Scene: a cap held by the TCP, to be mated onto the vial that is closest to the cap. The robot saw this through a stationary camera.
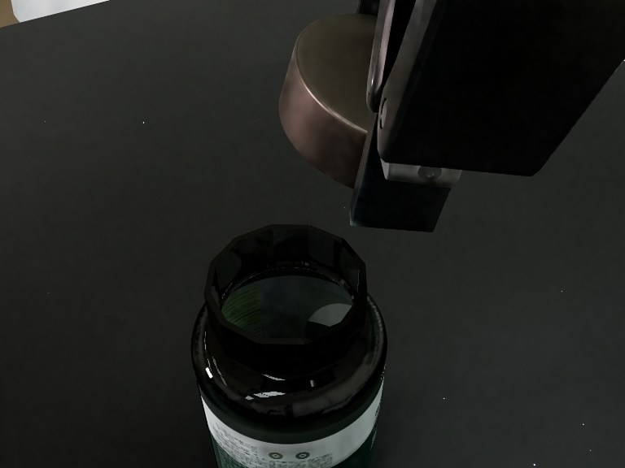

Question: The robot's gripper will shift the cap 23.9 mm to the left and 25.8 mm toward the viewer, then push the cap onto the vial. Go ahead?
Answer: No. Swing the cap's upper end 16° to the left and 7° away from the viewer, pivoting on its bottom. Then make that move, and slide it straight on.
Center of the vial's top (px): (286, 278)
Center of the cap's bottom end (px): (372, 126)
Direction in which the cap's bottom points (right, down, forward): [-0.27, 0.61, 0.75]
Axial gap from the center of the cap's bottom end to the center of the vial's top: 36.0 mm
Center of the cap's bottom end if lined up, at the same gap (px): (281, 182)
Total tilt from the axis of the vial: 17°
